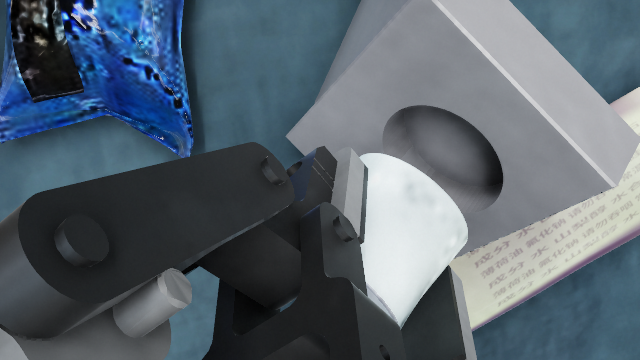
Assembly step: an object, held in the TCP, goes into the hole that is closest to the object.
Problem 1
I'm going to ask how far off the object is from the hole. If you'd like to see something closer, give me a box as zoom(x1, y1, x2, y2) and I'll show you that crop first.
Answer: zoom(290, 40, 540, 290)
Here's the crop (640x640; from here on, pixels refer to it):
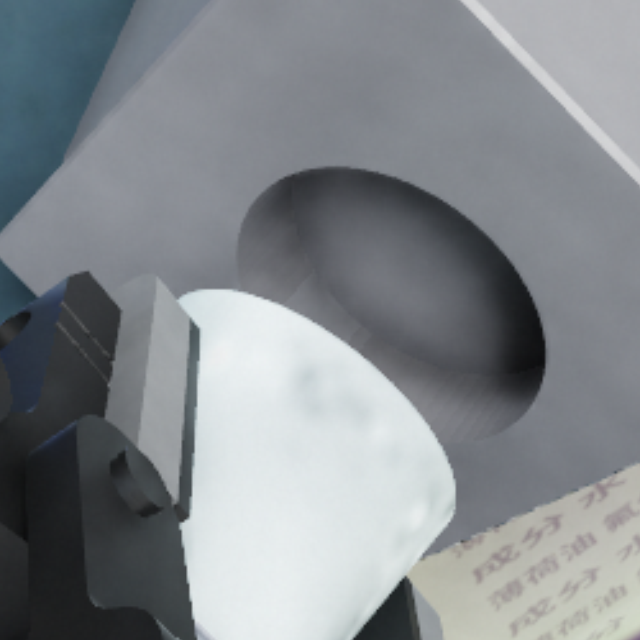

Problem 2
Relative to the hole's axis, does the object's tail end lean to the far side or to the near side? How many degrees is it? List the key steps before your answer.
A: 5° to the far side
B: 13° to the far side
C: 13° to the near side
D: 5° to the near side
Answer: If it were straight, the object would be seen about 52° from end-on
It's seen about 65° from end-on
Its tail end leans 65 - 52 = 13° to the far side, so its leading end points to the near side
=> B

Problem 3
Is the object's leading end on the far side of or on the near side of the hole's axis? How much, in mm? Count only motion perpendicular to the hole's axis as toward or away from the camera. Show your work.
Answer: Leading end at (307, 413), hole at (383, 311)
Gap along the axis ≈ 17.1 mm
Pushed straight in, it lands at (387, 312)
Its miss has a component of 1.9 px to the near side
Scale that way ≈ 6.42 px/mm
Offset = 1.9 / 6.42 = 0.3 mm
=> near side, 0.3 mm

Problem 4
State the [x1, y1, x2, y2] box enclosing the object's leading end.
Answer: [168, 285, 458, 531]

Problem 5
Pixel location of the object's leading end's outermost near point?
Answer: (358, 348)

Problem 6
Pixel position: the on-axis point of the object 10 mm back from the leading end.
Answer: (249, 485)

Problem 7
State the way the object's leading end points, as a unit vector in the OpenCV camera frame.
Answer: [0.62, -0.69, 0.37]

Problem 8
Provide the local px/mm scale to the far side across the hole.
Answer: 6.4

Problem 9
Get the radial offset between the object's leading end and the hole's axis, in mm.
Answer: 0.5 mm
